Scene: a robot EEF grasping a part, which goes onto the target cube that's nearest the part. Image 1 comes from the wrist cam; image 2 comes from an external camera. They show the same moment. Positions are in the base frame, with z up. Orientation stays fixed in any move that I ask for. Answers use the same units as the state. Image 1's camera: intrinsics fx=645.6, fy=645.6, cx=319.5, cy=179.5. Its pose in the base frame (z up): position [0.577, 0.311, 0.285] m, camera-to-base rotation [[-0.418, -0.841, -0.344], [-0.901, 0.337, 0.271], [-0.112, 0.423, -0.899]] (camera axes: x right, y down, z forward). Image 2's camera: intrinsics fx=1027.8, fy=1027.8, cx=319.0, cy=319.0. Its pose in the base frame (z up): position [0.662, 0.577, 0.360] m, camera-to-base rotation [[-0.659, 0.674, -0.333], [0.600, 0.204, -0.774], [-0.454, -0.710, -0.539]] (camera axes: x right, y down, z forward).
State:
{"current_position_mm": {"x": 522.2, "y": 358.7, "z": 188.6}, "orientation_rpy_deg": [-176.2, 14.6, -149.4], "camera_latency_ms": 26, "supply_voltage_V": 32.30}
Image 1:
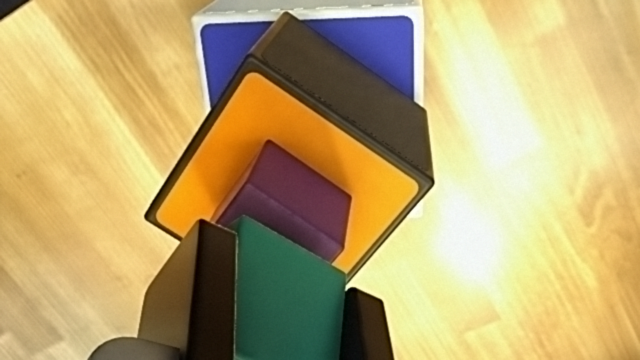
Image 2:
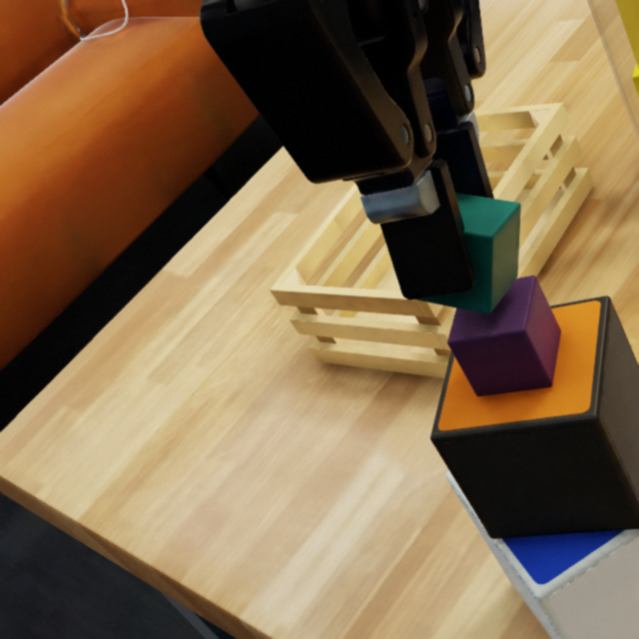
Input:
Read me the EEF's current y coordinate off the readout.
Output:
358.7 mm
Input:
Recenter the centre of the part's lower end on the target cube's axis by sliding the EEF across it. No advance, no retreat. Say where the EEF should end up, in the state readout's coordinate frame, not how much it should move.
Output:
{"x": 518.8, "y": 361.6, "z": 188.6}
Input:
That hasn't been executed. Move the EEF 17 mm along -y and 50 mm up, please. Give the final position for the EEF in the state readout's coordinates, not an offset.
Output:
{"x": 522.2, "y": 341.7, "z": 238.6}
